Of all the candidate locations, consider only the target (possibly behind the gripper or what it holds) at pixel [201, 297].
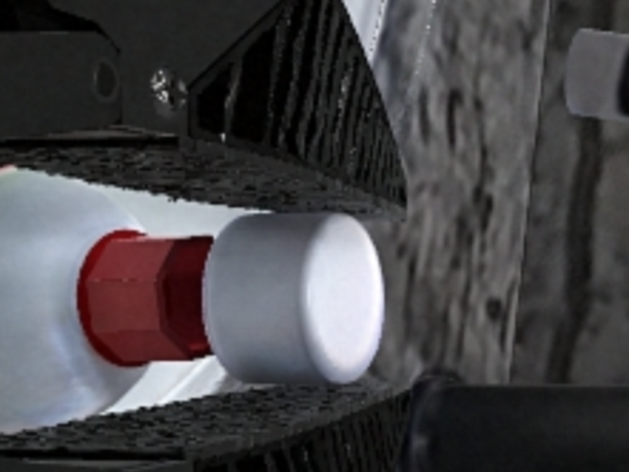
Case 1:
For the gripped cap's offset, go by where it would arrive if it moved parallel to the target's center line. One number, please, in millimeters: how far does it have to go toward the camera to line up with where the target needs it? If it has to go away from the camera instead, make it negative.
-3.7 mm
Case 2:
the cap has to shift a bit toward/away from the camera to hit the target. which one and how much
away, 3.7 mm
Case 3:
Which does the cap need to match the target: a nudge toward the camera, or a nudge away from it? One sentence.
It needs a nudge away from the camera.
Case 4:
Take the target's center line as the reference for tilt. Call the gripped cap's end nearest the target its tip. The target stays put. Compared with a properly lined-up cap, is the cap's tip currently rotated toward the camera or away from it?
The tip is rotated 8.9° toward the camera.
